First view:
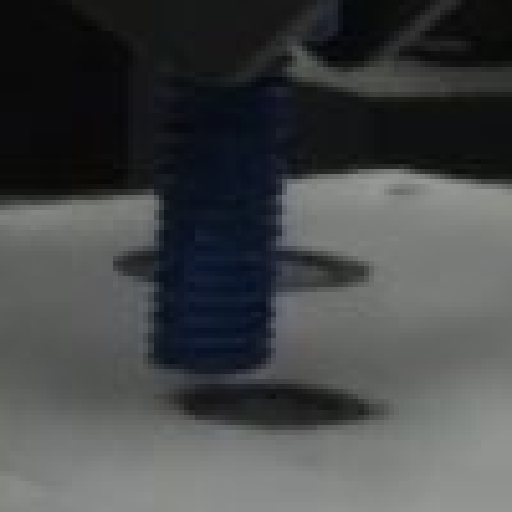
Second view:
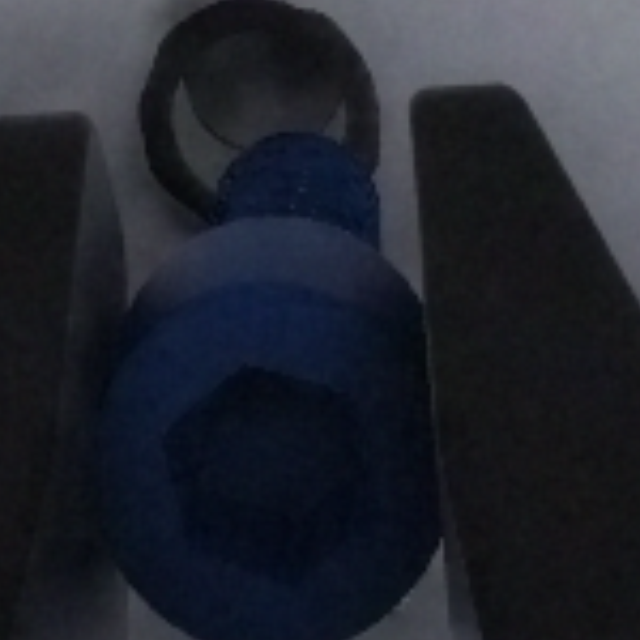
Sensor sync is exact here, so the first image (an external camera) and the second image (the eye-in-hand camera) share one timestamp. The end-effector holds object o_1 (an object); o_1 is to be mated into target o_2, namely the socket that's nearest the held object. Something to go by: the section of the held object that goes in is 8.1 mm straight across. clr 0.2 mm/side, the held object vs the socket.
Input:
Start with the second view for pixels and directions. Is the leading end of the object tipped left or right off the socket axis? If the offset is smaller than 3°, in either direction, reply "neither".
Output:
neither
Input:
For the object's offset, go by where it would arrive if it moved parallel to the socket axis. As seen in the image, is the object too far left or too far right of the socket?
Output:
Too far right
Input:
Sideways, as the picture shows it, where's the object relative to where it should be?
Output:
Too far right
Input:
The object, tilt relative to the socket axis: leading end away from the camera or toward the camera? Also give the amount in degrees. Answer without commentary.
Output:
1° away
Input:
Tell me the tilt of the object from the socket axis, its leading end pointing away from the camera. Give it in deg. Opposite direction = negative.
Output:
1
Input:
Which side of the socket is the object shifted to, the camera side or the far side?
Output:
The far side, 3.6 mm.
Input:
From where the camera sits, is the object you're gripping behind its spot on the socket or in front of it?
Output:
Behind
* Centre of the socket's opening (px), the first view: [272, 404]
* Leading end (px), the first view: [209, 360]
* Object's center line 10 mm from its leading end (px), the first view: [219, 201]
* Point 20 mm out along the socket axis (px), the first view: [290, 79]
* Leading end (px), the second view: [296, 213]
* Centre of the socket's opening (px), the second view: [258, 120]
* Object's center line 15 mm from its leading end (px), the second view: [284, 330]
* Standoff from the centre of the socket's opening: 0.25 cm
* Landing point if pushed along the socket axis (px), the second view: [297, 196]
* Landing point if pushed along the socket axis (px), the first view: [207, 399]
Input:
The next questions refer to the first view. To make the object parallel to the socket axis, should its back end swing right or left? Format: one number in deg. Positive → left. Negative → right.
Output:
1
